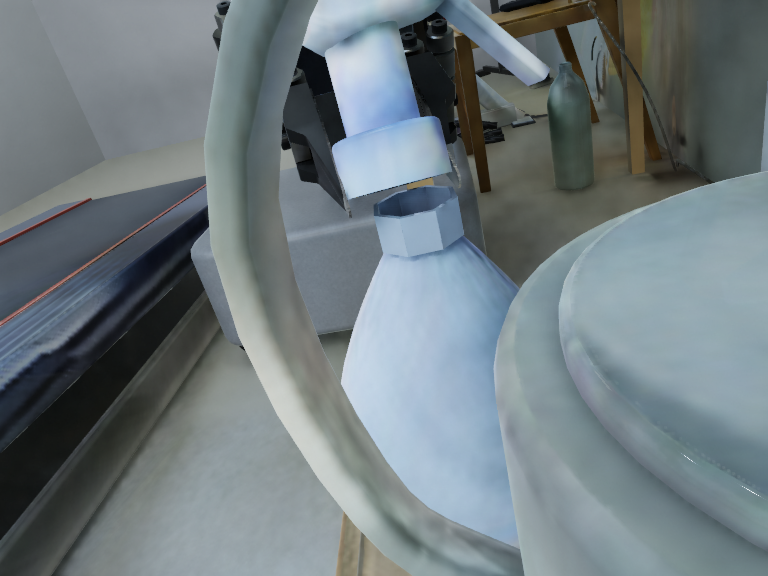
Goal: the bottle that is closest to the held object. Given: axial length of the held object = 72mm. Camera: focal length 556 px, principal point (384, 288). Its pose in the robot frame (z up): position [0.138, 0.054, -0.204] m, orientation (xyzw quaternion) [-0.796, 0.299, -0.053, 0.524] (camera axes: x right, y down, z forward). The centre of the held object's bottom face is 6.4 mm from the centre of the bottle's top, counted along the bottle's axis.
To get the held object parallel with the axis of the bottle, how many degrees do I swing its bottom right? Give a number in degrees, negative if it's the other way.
-2
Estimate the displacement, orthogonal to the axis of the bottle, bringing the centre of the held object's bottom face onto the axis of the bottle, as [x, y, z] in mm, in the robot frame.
[4.4, 0.5, 0.0]
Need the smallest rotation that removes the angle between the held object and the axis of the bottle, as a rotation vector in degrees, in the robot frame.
[16, -8, 0]
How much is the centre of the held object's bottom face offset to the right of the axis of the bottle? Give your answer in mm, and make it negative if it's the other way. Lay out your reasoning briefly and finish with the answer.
Bottom at (398, 186), bottle at (413, 200)
Gap along the axis ≈ 6.4 mm
Pushed straight on, it lands at (403, 206)
Its miss has a component of 11.7 px left
Scale that way ≈ 3.34 px/mm
Offset = 11.7 / 3.34 = 3.5 mm
Answer: -3.5
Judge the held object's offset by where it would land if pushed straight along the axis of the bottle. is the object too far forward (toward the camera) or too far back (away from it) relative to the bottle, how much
too far forward, 2.7 mm
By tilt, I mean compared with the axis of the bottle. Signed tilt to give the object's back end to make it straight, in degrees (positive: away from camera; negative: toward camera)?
-17°
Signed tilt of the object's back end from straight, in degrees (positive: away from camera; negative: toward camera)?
+17°
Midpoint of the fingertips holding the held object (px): (404, 196)
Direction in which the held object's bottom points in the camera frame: [0.26, 0.95, 0.16]
